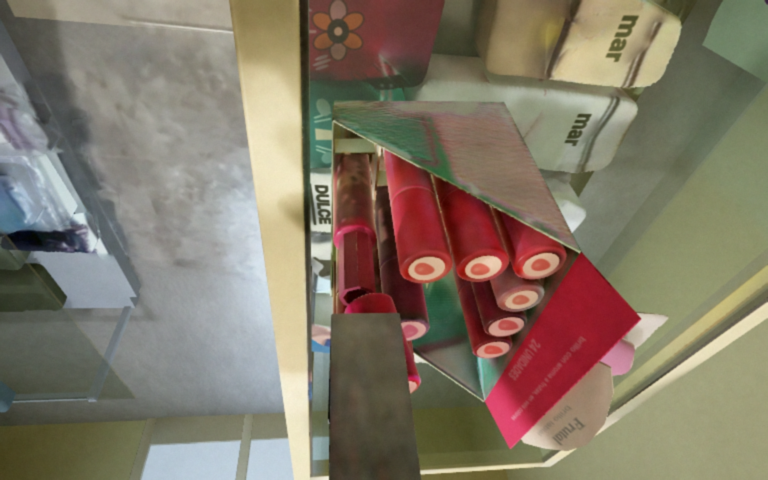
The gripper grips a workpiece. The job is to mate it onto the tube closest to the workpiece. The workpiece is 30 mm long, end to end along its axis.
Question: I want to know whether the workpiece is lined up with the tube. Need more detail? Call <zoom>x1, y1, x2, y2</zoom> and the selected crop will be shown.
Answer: <zoom>290, 240, 400, 350</zoom>
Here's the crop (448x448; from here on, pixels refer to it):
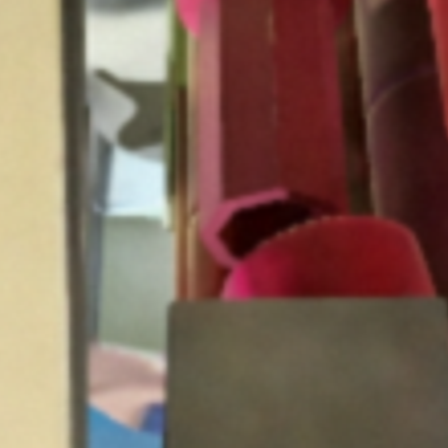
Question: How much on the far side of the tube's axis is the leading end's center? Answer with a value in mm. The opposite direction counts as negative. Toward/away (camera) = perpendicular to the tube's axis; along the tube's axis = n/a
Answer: -1
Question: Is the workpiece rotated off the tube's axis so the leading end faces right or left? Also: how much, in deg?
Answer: Left, 11.2 degrees
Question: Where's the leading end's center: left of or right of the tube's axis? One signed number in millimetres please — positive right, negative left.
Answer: +4
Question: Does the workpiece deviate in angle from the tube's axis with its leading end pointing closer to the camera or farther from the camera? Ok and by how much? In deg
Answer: Closer, 1.9 degrees
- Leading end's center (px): (320, 272)
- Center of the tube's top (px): (275, 234)
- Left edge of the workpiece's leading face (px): (220, 296)
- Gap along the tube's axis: 5 mm
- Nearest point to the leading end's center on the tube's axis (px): (277, 280)
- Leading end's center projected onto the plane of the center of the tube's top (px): (317, 227)
